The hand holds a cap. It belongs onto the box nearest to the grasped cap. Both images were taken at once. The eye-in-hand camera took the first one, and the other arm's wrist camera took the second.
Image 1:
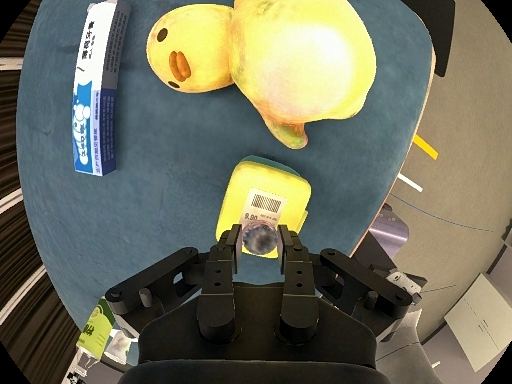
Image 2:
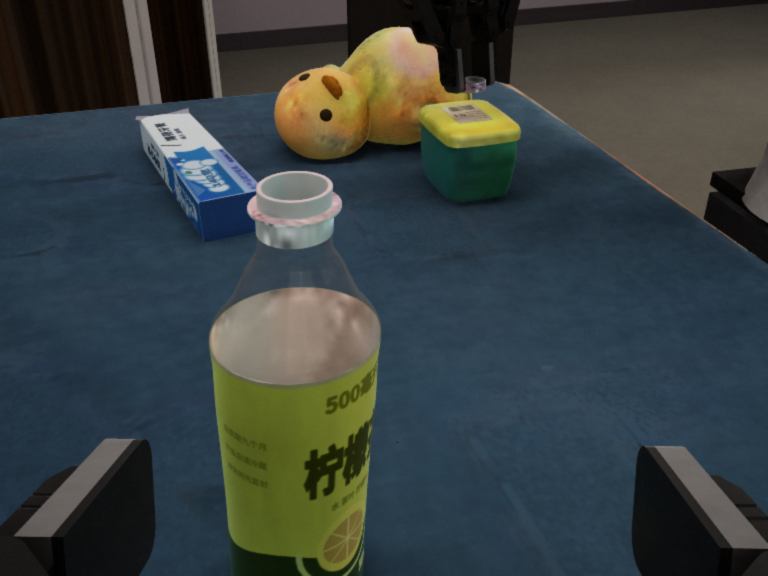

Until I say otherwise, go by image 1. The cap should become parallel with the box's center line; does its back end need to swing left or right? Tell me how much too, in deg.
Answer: Right, 1°
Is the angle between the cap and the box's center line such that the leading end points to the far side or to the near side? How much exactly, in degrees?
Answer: Far side, 5°
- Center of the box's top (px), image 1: x=260, y=219
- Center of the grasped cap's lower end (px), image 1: x=259, y=235
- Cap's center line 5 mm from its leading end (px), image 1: x=259, y=238
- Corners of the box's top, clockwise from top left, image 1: x=240, y=171, x=307, y=193, x=277, y=256, x=219, y=241
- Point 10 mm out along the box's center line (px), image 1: x=261, y=225
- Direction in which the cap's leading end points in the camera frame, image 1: [0.03, -0.30, 0.95]
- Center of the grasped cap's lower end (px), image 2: x=469, y=89
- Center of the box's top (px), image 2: x=468, y=113
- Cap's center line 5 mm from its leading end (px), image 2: x=469, y=83
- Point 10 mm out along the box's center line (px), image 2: x=469, y=103
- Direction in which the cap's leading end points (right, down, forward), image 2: [0.06, 0.88, 0.47]
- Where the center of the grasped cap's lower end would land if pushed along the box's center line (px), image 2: x=468, y=114
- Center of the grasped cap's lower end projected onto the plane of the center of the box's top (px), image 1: x=259, y=220
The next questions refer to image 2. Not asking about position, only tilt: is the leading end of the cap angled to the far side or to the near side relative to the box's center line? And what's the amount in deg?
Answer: Near side, 3°
